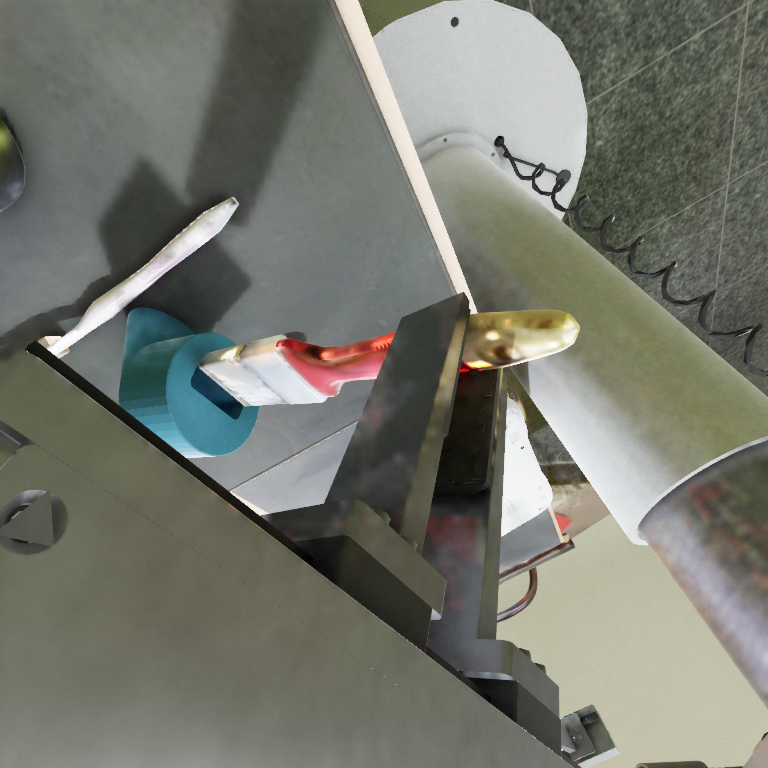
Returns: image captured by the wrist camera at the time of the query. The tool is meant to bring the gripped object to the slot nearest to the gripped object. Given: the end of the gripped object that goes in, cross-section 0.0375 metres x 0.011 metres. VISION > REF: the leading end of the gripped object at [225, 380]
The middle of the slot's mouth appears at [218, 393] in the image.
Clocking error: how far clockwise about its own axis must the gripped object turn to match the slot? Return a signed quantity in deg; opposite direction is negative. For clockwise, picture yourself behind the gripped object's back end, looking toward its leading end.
-8

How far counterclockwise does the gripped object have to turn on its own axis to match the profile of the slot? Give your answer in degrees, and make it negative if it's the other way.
8

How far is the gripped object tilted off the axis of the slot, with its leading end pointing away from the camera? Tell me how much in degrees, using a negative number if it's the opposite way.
19

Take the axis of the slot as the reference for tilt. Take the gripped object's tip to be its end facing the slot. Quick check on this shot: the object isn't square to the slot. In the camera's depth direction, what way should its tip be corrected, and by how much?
Toward the camera, 19°

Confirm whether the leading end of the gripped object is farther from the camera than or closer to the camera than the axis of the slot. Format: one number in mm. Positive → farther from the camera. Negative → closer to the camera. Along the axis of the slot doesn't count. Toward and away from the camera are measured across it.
-0.5

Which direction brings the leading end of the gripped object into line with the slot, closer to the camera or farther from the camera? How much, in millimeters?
Farther, 0.5 mm

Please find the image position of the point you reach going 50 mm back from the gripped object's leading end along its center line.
[274, 372]

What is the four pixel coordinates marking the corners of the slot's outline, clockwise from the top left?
[198, 362], [245, 401], [237, 422], [188, 384]

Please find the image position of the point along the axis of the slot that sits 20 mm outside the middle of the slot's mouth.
[246, 390]

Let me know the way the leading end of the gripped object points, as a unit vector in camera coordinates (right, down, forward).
[-0.71, 0.07, 0.70]

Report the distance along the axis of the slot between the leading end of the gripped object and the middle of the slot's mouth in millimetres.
7.1 mm

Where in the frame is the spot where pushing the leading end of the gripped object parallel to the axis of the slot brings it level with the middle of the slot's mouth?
[216, 382]
